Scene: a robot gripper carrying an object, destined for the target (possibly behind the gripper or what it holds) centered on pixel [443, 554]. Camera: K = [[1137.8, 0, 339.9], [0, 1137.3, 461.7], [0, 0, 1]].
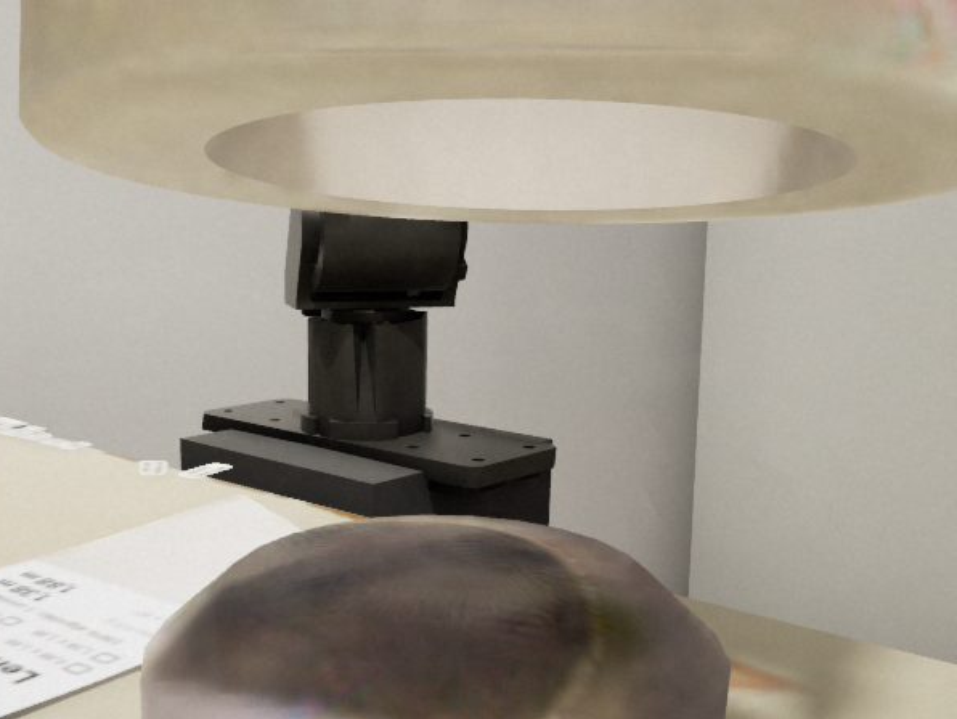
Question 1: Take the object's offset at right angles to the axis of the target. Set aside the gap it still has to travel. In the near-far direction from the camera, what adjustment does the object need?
Move it nearer the camera.
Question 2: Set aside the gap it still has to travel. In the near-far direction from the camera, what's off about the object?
It's too far from the camera.
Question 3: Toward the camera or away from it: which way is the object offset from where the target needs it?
Away
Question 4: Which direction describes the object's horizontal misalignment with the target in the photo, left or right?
Right
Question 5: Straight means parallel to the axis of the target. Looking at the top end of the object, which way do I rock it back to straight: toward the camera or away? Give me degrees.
Toward the camera, 7°
